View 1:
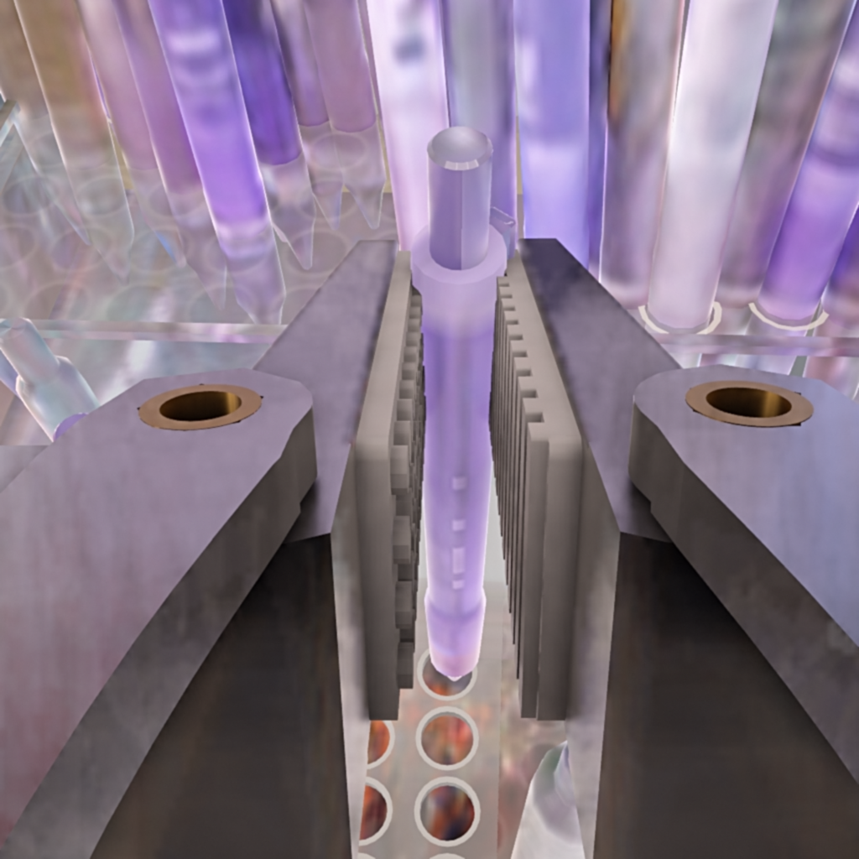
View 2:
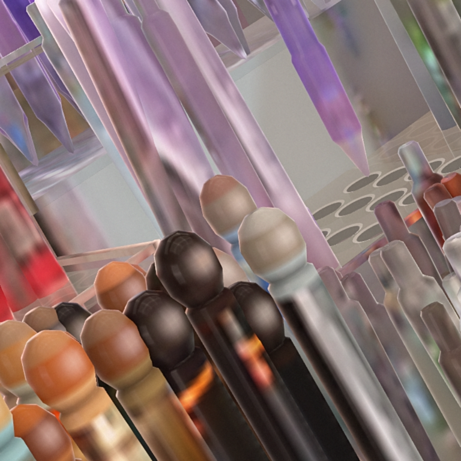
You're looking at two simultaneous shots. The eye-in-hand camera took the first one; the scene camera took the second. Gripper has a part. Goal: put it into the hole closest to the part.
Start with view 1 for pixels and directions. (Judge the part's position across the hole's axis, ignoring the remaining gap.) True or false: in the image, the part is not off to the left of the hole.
True
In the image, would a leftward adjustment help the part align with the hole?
Yes
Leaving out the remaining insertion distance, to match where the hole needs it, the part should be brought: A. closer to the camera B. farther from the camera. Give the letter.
B
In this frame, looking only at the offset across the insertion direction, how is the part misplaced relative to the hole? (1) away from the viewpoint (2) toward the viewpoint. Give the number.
2
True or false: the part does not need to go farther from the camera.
False
